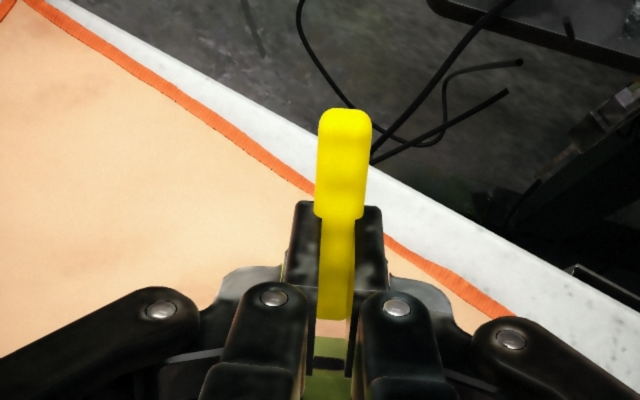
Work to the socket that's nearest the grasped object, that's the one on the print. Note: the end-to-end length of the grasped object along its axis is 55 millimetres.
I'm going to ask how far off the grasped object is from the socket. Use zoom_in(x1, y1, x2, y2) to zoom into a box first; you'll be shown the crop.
zoom_in(220, 170, 450, 400)
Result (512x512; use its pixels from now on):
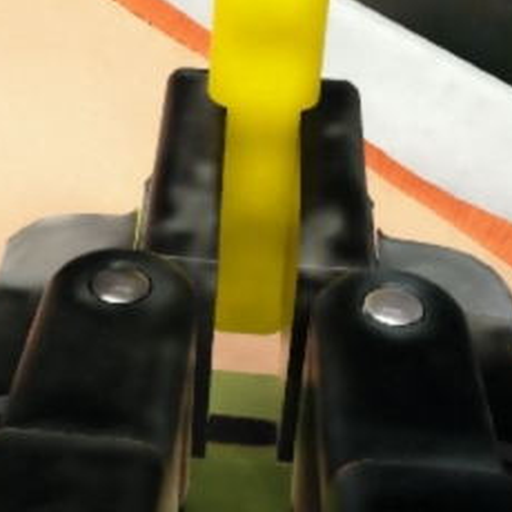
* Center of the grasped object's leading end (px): (244, 319)
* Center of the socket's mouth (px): (232, 430)
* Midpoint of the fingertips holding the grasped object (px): (257, 156)
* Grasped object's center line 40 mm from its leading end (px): (270, 13)
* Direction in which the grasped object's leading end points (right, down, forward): [-0.06, 0.86, 0.51]
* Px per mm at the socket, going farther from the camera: 2.3
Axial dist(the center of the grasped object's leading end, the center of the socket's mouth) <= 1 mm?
No
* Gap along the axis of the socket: 13 mm
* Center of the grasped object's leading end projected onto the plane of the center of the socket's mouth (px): (234, 429)
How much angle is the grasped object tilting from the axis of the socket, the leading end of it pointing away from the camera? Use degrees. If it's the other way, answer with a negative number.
30
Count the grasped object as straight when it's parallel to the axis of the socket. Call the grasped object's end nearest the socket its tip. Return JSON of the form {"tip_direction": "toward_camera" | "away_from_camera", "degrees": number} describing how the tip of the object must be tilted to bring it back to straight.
{"tip_direction": "toward_camera", "degrees": 30}
